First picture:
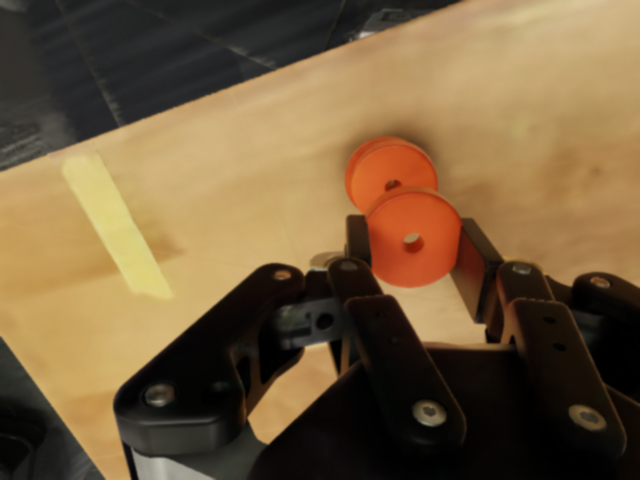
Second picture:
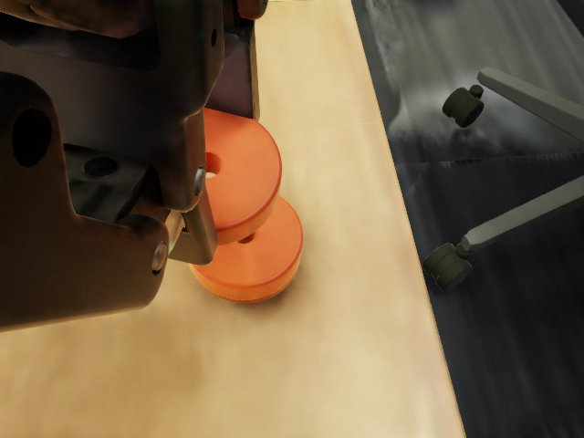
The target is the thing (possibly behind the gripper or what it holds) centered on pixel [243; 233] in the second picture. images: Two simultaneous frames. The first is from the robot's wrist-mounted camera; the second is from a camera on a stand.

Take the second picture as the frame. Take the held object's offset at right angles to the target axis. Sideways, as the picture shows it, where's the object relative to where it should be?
Too far left

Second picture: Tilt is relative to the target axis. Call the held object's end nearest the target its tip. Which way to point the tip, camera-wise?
Toward the camera.

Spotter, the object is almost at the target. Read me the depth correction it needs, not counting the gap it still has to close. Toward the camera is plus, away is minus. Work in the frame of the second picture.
-2.3 mm

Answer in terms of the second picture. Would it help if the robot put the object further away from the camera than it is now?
Yes

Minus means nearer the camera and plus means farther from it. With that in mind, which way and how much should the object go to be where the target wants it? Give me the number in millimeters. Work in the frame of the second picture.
+2.3 mm
